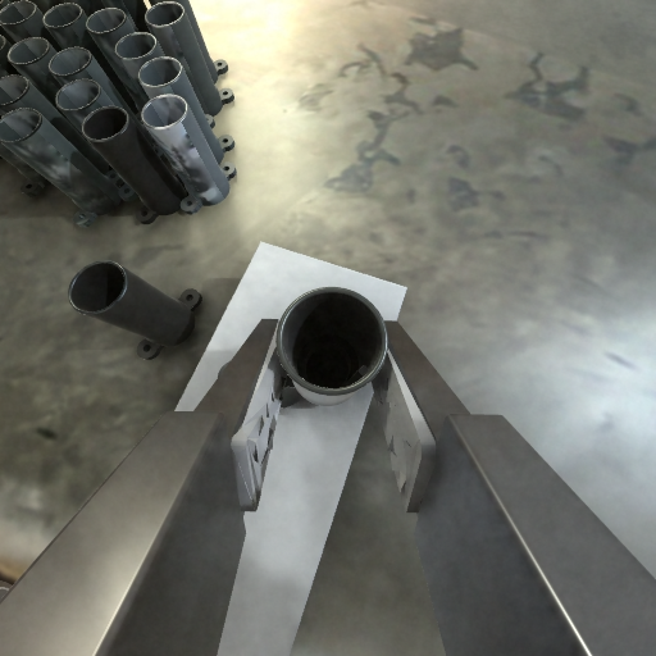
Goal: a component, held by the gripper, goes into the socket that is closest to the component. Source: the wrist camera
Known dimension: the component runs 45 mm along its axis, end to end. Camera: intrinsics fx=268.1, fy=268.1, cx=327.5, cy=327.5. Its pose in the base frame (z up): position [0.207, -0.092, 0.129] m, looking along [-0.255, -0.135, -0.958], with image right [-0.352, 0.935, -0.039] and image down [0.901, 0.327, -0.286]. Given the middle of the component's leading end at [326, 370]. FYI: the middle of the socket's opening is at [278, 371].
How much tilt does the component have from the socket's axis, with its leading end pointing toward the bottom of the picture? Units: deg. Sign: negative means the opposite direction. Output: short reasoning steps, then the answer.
Leading end at [326, 370]
30 mm back along its center line: [329, 353]
If it were straight, that would be at [321, 354]
The difference has a component of 1.0 px toward the top of the picture
At about 4.1 px/mm, that's 1.0 / 4.1 = 0.2 mm
Its back end leans asin(0.2 / 30) = 0° that way
Answer: 0
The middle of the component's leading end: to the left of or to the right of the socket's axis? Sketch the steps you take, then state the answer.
Leading end at [326, 370], socket at [278, 371]
Gap along the axis ≈ 3.8 mm
Pushed straight in, it lands at [327, 372]
Its miss has a component of 48.8 px to the right
Scale that way ≈ 2.75 px/mm
Offset = 48.8 / 2.75 = 17.7 mm
Answer: Right
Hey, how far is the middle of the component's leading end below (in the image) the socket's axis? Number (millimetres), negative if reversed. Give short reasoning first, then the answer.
Leading end at [326, 370], socket at [278, 371]
Gap along the axis ≈ 3.8 mm
Pushed straight in, it lands at [327, 372]
Its miss has a component of 0.8 px toward the bottom of the picture
Scale that way ≈ 2.77 px/mm
Offset = 0.8 / 2.77 = 0.3 mm
Answer: 0.3
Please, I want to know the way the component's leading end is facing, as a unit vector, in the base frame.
[0.03, -0.06, -1.00]
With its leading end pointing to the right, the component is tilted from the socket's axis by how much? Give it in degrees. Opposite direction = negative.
-4
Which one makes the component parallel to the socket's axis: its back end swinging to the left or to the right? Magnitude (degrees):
Left, 4°
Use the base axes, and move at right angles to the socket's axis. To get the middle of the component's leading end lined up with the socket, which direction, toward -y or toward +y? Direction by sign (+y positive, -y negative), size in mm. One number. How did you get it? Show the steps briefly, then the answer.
Move to the right ≈ -17.8 mm, along [-0.35, 0.94, 0.00]
Move toward the bottom of the picture ≈ -0.3 mm, along [0.94, 0.35, 0.00]
y: -17.8 × 0.94 + -0.3 × 0.35 = -16.8 mm
Answer: -16.8
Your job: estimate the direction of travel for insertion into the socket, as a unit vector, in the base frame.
[0.00, 0.00, -1.00]
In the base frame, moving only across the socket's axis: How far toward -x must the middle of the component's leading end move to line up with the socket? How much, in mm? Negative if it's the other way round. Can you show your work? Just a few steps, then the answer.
Move to the right ≈ -17.8 mm, along [-0.35, 0.94, 0.00]
Move toward the bottom of the picture ≈ -0.3 mm, along [0.94, 0.35, 0.00]
x: -17.8 × -0.35 + -0.3 × 0.94 = 5.9 mm
Answer: -5.9
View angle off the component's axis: 8°
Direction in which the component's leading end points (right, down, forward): [-0.03, 0.29, 0.96]
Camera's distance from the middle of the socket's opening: 10.0 cm
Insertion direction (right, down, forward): [0.04, 0.29, 0.96]
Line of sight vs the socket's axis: 15°
